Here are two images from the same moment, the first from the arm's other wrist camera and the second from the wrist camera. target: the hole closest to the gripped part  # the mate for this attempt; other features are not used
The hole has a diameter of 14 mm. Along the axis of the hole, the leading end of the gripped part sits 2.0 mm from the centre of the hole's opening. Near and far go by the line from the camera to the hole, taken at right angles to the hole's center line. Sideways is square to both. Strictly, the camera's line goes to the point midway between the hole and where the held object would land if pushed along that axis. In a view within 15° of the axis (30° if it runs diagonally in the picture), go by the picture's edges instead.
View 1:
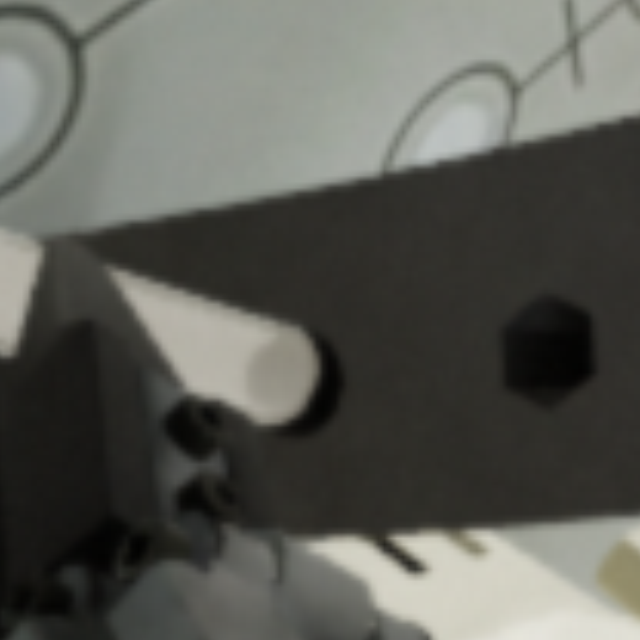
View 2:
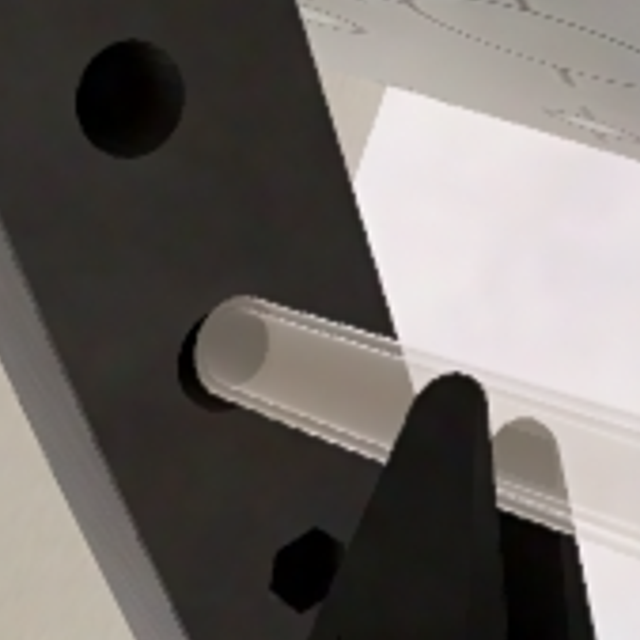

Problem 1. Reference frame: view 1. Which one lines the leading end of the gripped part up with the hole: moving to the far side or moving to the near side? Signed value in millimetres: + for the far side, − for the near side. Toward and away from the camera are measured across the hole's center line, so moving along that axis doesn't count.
-1.9
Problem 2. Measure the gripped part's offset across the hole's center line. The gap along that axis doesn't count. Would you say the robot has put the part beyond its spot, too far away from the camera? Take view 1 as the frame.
Yes
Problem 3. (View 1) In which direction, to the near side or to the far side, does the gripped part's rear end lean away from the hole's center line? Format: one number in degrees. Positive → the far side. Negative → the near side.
0
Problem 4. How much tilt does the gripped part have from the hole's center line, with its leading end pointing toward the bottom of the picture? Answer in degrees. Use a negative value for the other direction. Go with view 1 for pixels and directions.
8
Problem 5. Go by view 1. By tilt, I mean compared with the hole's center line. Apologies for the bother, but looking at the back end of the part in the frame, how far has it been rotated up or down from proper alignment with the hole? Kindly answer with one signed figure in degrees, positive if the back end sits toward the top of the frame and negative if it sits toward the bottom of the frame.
+8°
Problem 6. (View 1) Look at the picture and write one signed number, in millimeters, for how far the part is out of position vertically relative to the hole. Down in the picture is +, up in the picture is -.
-0.9 mm
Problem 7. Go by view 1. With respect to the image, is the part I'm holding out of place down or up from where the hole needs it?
up
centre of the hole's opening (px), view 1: [297, 383]
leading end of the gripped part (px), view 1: [276, 375]
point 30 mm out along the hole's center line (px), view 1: [130, 373]
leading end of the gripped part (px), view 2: [237, 347]
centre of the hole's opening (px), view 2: [226, 359]
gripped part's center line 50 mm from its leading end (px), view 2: [550, 456]
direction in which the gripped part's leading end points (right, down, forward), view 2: [-0.68, -0.16, 0.72]
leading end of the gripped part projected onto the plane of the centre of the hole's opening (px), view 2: [229, 343]
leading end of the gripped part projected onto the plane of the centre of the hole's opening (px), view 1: [286, 375]
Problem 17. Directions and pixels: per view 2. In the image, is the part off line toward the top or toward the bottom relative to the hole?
Toward the top
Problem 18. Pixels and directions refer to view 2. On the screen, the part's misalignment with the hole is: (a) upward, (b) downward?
(a) upward
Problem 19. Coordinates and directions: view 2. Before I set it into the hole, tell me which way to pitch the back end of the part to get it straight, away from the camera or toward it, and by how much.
Toward the camera by 5°
